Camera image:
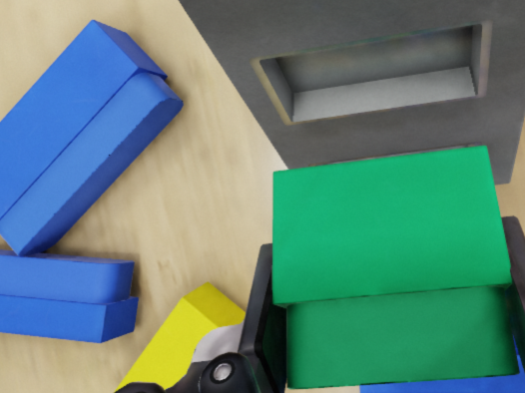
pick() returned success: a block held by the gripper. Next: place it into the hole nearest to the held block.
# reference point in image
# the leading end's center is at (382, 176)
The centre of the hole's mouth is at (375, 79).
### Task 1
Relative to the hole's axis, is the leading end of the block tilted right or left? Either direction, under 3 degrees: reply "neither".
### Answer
neither
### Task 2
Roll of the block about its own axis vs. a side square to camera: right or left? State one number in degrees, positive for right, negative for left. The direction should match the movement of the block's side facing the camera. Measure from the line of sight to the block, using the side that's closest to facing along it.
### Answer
-4
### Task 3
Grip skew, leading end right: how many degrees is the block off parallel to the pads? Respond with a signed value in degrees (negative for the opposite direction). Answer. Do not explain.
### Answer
1
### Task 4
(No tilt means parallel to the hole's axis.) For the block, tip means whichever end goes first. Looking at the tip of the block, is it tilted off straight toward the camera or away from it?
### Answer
Toward
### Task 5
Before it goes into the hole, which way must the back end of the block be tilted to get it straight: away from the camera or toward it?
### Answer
The back end must be tilted 6° toward the camera.
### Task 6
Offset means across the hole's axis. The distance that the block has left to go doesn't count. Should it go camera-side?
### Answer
Yes.
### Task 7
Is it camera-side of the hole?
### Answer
No.
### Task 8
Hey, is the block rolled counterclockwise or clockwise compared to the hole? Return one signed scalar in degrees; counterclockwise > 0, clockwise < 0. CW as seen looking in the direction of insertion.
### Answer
-1
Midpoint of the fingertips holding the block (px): (390, 244)
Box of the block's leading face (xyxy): [271, 144, 487, 201]
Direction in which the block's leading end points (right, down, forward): [-0.06, -0.90, 0.42]
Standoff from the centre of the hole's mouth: 29.5 mm
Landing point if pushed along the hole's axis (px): (375, 101)
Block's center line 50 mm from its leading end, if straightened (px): (397, 345)
